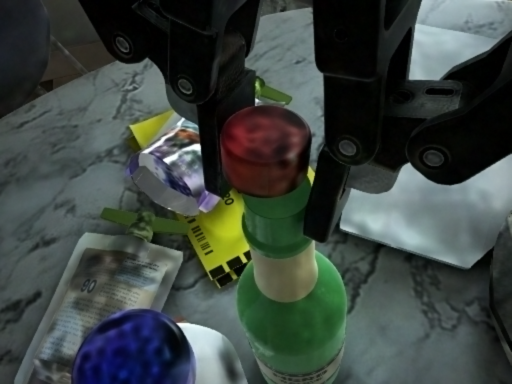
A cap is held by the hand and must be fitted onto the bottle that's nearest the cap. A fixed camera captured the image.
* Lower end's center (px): (265, 165)
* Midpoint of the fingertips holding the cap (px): (276, 197)
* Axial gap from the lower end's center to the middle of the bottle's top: 11.4 mm
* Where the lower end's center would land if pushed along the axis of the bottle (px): (267, 188)
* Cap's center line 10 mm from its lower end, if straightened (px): (263, 143)

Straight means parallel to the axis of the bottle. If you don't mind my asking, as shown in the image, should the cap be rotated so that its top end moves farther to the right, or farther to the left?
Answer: Its top end should move 3° farther to the left.

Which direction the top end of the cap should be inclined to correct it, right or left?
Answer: It should be inclined to the left.

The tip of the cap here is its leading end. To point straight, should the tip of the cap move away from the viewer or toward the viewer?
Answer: away

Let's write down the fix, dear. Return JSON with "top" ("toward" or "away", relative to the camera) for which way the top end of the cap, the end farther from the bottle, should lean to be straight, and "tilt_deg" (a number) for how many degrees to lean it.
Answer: {"top": "toward", "tilt_deg": 7}

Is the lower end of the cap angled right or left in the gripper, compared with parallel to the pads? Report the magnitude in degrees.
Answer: Right, 2°

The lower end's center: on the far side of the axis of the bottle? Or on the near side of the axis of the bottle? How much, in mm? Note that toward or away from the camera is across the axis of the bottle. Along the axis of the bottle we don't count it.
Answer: Far side, 0.5 mm
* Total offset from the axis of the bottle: 2.8 mm
